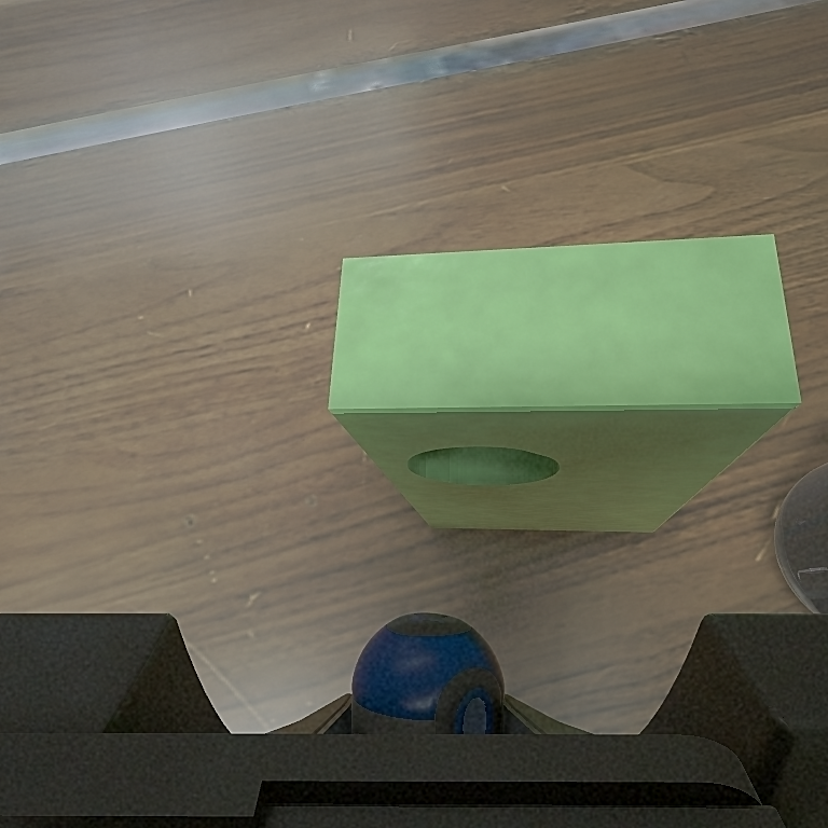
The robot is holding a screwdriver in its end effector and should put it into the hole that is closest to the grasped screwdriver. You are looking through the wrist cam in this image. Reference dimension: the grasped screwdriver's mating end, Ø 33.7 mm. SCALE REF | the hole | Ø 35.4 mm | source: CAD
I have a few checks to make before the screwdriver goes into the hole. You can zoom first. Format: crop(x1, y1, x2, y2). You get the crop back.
crop(290, 400, 660, 770)
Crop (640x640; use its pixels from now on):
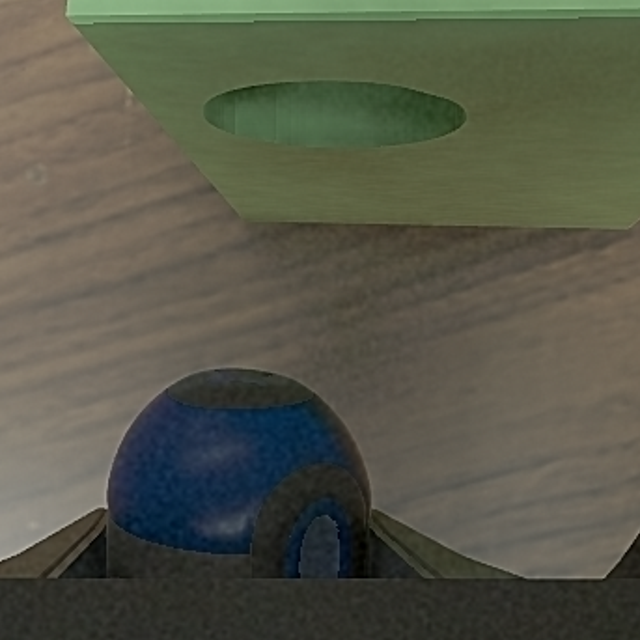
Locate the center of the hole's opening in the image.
[332, 117]
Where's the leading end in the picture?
[241, 375]
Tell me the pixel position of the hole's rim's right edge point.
[466, 122]
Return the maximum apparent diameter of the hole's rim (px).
264 px
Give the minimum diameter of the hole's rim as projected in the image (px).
67 px
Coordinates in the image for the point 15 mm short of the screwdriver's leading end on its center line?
[238, 495]
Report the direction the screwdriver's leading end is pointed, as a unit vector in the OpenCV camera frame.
[0.03, -1.00, 0.09]
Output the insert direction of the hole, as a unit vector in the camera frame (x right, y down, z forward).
[0.05, -0.94, 0.33]
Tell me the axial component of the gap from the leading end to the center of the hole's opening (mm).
33.7 mm
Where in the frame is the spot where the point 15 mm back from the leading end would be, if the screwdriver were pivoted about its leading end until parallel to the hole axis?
[237, 501]
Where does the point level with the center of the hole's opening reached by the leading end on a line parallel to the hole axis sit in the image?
[251, 121]
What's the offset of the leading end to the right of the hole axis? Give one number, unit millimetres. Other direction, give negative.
-11.1
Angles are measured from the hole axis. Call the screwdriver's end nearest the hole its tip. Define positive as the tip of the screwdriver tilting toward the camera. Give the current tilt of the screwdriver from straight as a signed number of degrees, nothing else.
14
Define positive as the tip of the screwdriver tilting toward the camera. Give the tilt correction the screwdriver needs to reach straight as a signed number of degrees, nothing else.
-14
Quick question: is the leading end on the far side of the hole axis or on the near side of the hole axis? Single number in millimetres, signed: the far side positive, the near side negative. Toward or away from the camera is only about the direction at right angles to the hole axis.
3.6
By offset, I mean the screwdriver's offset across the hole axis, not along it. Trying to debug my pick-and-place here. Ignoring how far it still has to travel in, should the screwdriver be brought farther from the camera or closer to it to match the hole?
Closer
